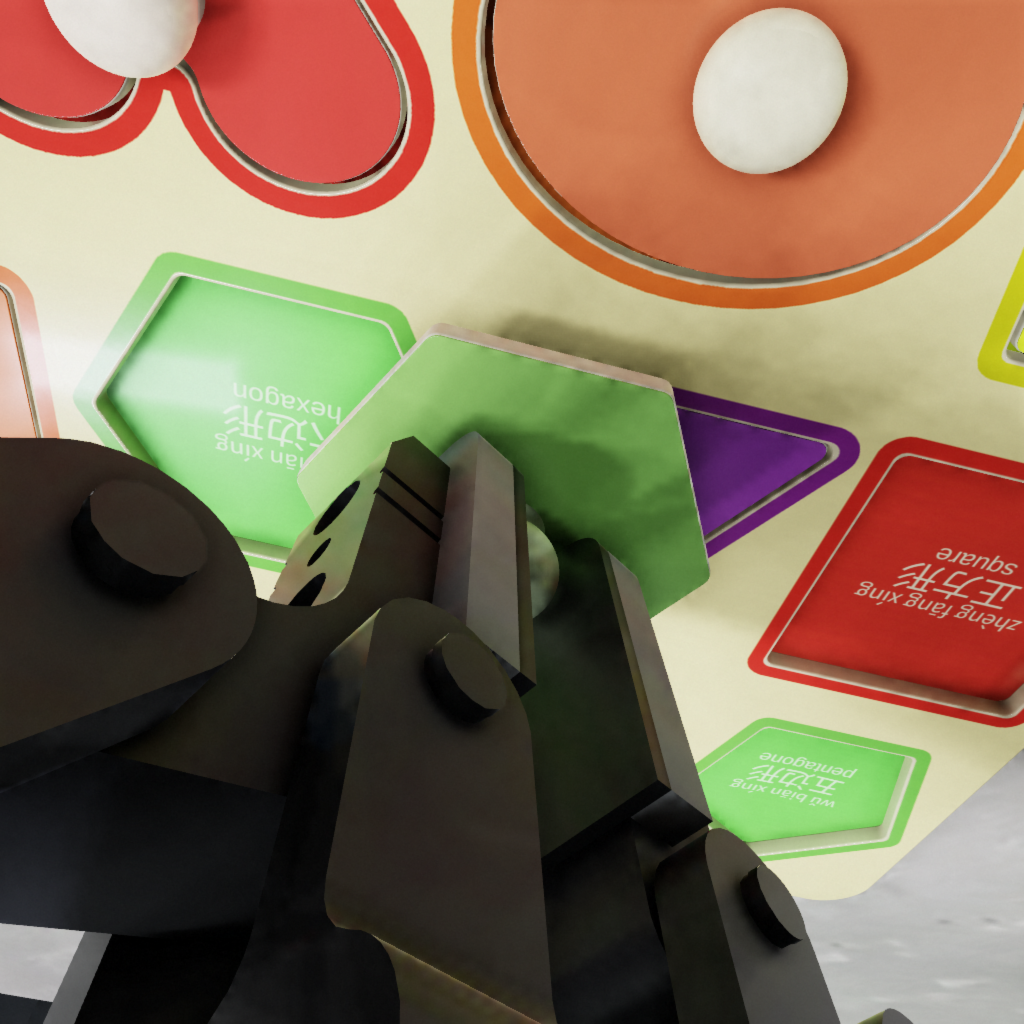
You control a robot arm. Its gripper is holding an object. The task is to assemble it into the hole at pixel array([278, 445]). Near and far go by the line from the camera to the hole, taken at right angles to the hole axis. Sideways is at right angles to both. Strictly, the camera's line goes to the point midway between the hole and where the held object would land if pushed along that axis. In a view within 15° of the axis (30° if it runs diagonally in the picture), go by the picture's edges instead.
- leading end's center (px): (508, 514)
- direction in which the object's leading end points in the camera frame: [0.09, -0.57, 0.81]
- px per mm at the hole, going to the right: 7.4
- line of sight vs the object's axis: 36 deg
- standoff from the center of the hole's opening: 14.8 mm
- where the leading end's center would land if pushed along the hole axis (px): (519, 445)
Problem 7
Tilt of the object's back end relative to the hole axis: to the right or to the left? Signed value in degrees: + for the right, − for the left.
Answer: -1
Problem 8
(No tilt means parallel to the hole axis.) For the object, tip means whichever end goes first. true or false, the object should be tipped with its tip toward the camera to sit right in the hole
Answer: true
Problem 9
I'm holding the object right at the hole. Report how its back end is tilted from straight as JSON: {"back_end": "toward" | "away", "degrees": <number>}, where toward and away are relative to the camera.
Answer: {"back_end": "toward", "degrees": 3}
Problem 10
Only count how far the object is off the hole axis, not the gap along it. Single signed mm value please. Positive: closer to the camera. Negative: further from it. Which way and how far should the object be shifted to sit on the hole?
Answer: -14.8
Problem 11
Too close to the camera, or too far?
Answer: Too close.
